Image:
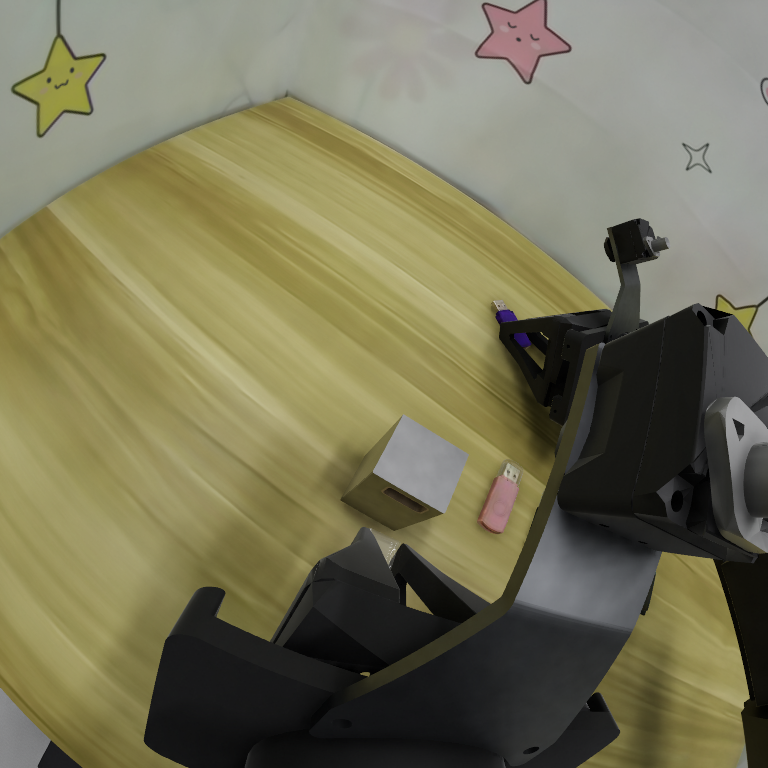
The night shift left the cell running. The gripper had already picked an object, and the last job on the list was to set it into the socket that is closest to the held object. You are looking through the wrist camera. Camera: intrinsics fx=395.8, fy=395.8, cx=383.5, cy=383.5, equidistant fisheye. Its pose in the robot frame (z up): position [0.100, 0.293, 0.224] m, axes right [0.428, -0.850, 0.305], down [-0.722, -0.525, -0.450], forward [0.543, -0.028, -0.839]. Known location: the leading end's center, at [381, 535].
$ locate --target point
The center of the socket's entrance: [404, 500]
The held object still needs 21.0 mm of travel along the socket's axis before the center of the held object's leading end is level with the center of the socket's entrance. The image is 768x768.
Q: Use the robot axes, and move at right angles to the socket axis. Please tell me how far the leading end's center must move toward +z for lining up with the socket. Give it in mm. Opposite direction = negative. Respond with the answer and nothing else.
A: -5.1

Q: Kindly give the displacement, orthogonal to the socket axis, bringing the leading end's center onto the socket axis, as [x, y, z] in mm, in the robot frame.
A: [0.0, -3.5, -5.1]

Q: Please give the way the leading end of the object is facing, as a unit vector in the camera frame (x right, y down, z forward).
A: [0.31, -0.75, 0.58]

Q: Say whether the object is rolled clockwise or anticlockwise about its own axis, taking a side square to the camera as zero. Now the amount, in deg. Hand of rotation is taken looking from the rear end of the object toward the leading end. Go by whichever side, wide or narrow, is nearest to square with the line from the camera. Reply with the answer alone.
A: clockwise, 23 degrees

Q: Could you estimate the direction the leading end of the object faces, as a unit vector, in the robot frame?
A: [0.99, 0.12, -0.06]

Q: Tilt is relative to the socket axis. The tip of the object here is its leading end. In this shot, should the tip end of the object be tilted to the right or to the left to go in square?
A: It should be tilted to the right.

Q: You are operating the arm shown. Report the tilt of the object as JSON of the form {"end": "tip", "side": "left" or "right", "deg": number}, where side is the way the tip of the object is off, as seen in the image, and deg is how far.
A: {"end": "tip", "side": "left", "deg": 7}

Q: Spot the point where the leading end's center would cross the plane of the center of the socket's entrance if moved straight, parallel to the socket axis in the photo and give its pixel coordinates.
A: [402, 494]

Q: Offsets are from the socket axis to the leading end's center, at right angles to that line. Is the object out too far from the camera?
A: No

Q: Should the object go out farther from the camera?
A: Yes

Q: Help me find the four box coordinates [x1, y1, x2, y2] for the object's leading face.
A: [361, 526, 402, 543]
